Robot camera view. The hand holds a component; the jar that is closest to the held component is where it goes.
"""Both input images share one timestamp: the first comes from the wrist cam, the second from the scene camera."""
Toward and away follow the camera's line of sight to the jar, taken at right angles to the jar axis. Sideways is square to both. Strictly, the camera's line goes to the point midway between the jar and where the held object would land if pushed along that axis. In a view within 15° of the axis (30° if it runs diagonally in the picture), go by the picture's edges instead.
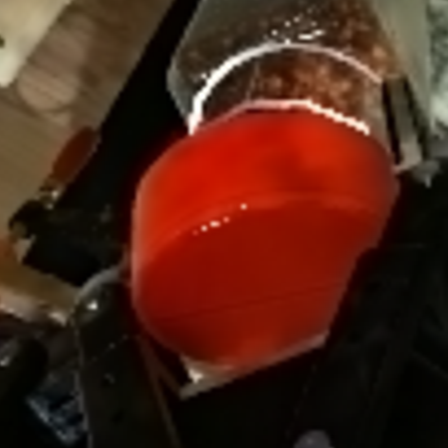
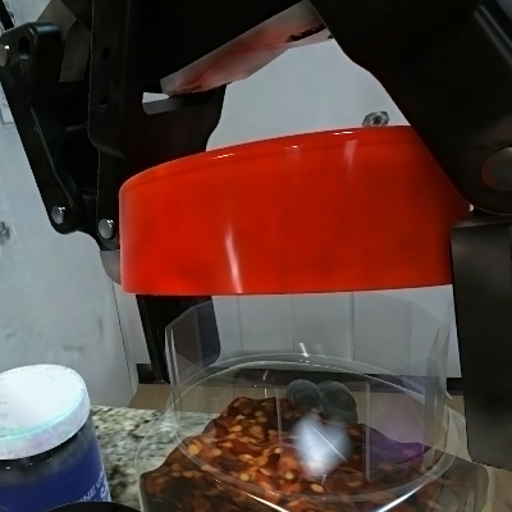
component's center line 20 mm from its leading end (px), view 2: [265, 182]

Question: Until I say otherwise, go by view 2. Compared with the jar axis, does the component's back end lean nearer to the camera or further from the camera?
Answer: further

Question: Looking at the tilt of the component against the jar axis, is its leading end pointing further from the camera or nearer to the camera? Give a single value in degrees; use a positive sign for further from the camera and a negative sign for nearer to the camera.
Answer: -17
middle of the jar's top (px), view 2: [285, 327]

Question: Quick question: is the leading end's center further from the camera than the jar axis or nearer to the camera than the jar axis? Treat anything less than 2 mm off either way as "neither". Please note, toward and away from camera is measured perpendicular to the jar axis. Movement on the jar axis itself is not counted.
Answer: nearer

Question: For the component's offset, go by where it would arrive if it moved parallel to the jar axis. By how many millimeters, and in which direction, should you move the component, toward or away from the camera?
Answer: 4.6 mm away from the camera
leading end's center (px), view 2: [267, 284]
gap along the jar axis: 11.5 mm
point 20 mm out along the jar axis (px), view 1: [276, 252]
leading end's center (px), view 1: [270, 206]
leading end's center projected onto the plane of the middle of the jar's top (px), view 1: [277, 174]
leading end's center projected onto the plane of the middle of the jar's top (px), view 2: [271, 337]
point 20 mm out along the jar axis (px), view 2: [280, 235]

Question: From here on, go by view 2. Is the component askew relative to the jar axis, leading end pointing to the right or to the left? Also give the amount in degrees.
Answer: left, 3°
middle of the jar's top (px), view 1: [287, 192]
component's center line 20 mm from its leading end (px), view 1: [280, 286]
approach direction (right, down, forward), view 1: [0.08, -0.49, 0.87]

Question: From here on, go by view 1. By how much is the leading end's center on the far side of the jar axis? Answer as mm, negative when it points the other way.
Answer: -4.4
